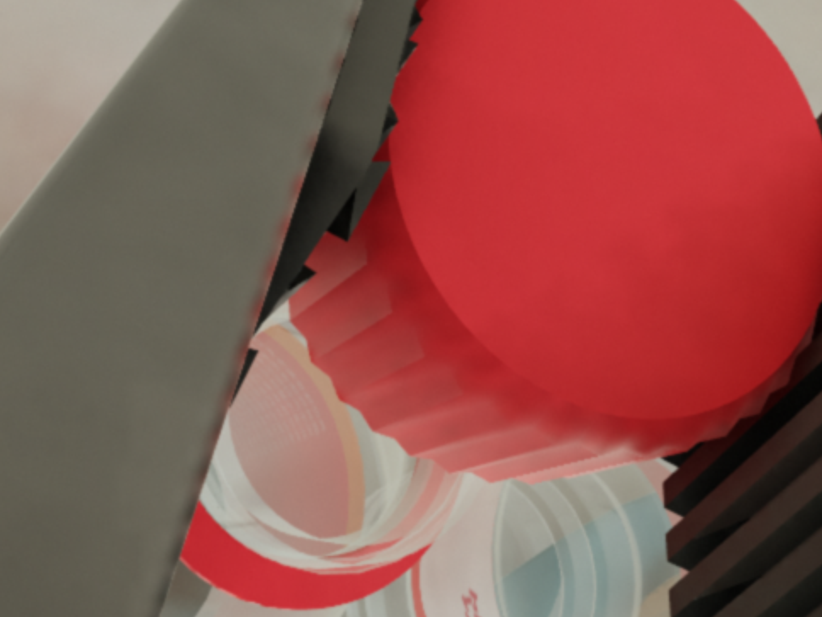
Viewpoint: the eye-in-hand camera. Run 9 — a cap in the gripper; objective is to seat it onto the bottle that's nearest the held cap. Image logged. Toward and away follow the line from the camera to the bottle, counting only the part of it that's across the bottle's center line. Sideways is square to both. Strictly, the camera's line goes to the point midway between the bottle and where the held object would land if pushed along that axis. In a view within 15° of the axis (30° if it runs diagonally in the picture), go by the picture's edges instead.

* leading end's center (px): (497,244)
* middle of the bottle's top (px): (360,408)
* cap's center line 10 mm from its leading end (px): (572,198)
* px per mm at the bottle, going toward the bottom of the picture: 12.1
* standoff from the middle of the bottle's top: 30.3 mm
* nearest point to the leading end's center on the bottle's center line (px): (521,339)
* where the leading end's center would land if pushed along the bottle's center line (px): (344,335)
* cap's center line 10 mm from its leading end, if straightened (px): (572,200)
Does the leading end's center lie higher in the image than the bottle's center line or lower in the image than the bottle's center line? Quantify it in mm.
6.0 mm higher
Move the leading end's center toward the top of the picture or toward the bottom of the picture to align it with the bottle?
down
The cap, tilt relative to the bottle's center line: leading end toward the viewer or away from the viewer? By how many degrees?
0°
